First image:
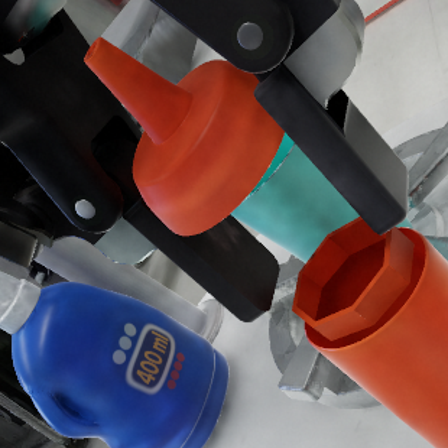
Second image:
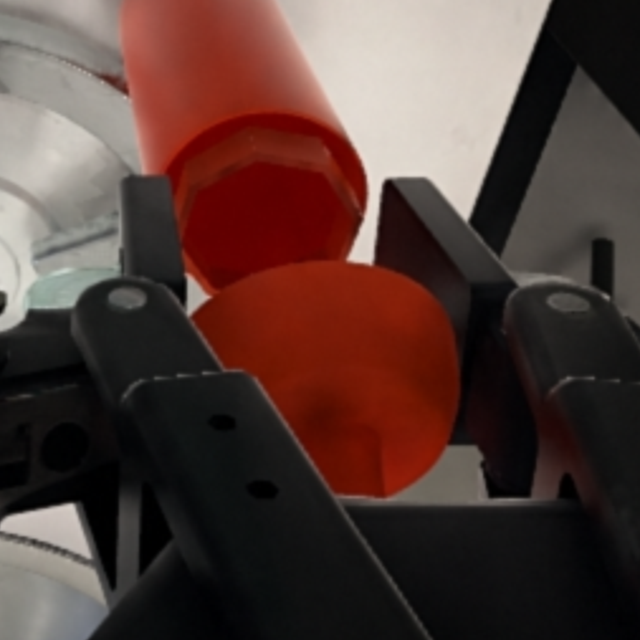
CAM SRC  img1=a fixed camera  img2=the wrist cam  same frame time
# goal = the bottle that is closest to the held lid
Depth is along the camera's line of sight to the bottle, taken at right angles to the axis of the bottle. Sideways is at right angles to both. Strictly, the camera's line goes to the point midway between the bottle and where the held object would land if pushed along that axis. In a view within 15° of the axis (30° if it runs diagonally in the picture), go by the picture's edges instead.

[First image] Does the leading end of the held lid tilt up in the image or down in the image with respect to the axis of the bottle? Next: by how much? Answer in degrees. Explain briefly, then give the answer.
Leading end at x=224, y=159
30 mm back along its center line: x=98, y=65
If it were straight, that would be at x=99, y=56
The difference has a component of 7.3 px down in the image
At about 5.8 px/mm, that's 7.3 / 5.8 = 1.3 mm
Its back end leans asin(1.3 / 30) = 2° that way, so its leading end points up in the image
So: Up, 2°

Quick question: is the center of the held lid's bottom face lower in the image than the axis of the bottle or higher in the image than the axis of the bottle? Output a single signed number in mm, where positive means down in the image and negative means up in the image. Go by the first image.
-2.5

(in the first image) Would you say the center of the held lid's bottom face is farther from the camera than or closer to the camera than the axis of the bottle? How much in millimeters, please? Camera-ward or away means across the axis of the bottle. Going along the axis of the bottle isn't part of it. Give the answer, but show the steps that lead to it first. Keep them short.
The first image: leading end at x=224, y=159, bottle at x=339, y=269
The second image: leading end at x=307, y=360, bottle at x=265, y=233
Let g be the gap along the axis, d the offset away from the first image's camera, and s the offset downward in the first image
s ≈ -2.5 mm
In the first image it looks 31.7 mm out along the axis: 0.85 g + 0.53 d + 0.01 s = 31.7
In the second image it looks 16.5 mm out along the axis: 0.59 g - 0.79 d + 0.17 s = 16.5
Solving: g = 34.6 mm, d = 4.4 mm
So: Farther, 4.4 mm

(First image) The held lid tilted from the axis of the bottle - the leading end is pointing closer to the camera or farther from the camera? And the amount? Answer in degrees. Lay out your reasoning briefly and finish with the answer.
If it were straight, the held lid would be seen about 72° from end-on
It's seen about 65° from end-on
Its back end leans 72 - 65 = 7° closer to the camera, so its leading end points farther from the camera
So: Farther, 7°
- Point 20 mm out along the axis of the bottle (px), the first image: x=275, y=217
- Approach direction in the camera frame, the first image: [0.74, 0.49, 0.46]
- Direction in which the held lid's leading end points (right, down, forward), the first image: [0.73, 0.40, 0.56]
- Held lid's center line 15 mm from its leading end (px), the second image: x=330, y=462
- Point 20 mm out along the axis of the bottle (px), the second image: x=285, y=317
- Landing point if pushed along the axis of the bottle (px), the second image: x=268, y=204
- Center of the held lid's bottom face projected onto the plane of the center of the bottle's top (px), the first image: x=338, y=253

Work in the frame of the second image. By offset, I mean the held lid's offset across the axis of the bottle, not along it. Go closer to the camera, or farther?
Farther.

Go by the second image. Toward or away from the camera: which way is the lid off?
Toward the camera
